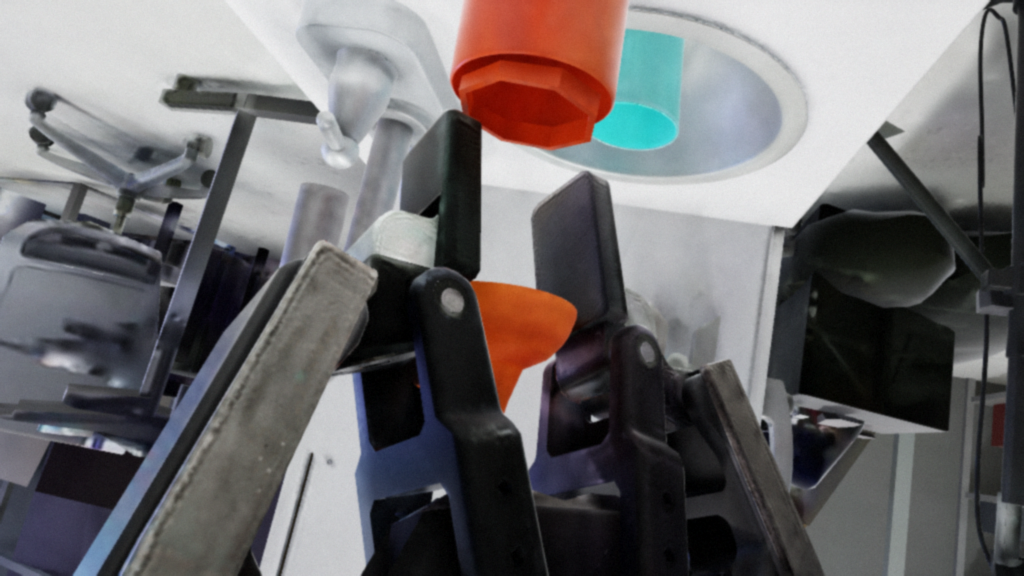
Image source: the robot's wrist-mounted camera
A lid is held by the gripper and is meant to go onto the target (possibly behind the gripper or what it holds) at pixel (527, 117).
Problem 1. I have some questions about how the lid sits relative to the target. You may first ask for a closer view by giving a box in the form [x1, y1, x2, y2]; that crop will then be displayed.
[240, 30, 700, 490]
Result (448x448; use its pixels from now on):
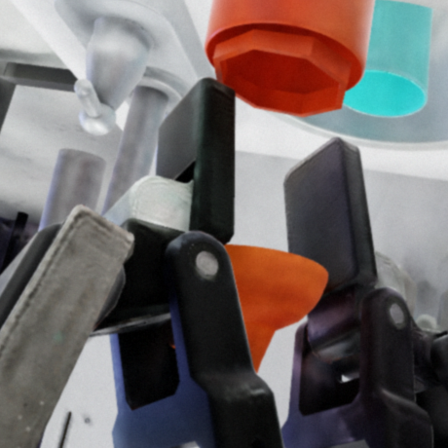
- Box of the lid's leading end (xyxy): [166, 240, 327, 289]

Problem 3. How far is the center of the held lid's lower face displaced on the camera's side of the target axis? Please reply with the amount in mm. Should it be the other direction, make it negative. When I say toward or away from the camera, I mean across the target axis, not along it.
-12.6

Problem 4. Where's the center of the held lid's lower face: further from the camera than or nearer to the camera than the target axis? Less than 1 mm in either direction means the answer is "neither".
Further
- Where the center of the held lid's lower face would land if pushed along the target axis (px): (281, 111)
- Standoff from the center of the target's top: 37.3 mm
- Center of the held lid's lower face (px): (247, 267)
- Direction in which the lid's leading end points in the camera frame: [0.11, -0.95, 0.31]
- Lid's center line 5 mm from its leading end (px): (244, 289)
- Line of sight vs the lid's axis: 74 degrees

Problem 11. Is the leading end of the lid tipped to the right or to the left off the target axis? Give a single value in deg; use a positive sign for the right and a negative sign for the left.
-5

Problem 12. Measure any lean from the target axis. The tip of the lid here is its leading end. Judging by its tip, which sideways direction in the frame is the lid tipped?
Left
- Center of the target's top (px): (279, 84)

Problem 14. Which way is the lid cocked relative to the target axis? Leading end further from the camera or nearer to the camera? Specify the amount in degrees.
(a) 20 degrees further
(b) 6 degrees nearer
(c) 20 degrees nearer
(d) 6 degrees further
d

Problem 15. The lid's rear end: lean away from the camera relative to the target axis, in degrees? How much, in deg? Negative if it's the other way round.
-6
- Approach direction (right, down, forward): [0.20, -0.96, 0.20]
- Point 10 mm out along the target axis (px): (270, 128)
